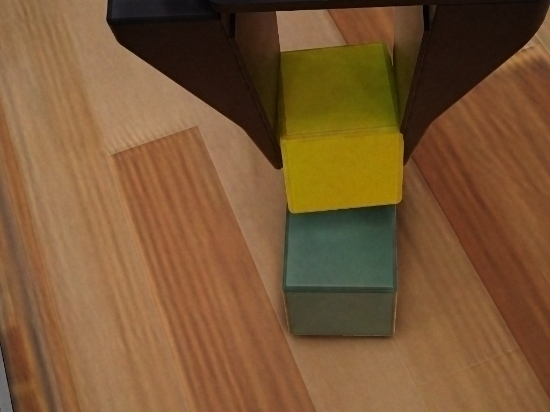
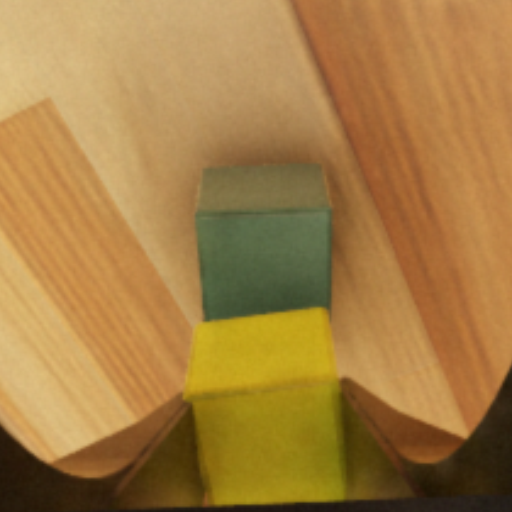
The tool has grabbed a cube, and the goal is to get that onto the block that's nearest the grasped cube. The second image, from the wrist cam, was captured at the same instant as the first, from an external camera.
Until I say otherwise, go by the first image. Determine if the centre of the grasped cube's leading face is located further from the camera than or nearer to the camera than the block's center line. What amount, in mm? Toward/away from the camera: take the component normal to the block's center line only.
1.6 mm nearer
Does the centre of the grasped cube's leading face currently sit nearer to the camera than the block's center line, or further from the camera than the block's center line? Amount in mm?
1.6 mm nearer
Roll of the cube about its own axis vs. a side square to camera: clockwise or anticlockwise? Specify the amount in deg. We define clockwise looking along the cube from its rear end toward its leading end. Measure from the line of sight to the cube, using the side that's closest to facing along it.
4 degrees anticlockwise
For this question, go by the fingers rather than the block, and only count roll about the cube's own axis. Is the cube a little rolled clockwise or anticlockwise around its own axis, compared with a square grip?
Anticlockwise
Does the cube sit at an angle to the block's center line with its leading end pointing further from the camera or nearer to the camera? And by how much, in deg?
4 degrees nearer
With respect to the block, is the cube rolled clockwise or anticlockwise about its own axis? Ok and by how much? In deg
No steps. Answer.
6 degrees anticlockwise
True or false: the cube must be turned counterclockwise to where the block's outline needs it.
False
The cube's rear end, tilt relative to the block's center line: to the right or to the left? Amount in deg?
0 degrees
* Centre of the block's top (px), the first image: x=340, y=192
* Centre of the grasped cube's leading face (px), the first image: x=339, y=165
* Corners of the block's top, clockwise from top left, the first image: x=290, y=107, x=393, y=105, x=398, y=290, x=280, y=289
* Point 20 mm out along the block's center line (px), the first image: x=338, y=148
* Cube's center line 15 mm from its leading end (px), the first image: x=338, y=127
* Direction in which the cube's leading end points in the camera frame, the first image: [0.09, 0.60, 0.79]
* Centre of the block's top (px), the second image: x=267, y=330
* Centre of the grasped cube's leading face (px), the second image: x=269, y=372
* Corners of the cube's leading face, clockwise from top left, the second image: x=193, y=321, x=326, y=303, x=340, y=419, x=217, y=434
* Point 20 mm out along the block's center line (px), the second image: x=269, y=380
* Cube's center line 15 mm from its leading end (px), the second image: x=270, y=410
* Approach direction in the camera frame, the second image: [-0.02, -0.55, 0.84]
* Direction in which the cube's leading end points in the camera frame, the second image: [-0.01, -0.49, 0.87]
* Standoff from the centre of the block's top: 14.8 mm
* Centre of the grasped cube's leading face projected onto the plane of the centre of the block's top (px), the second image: x=268, y=335
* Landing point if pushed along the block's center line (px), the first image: x=341, y=196
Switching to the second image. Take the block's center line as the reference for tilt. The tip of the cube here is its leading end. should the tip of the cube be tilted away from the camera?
no
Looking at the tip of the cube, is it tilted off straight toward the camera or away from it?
Away
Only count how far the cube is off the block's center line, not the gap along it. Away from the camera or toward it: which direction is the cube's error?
Away from the camera.
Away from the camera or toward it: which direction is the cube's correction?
Toward the camera.
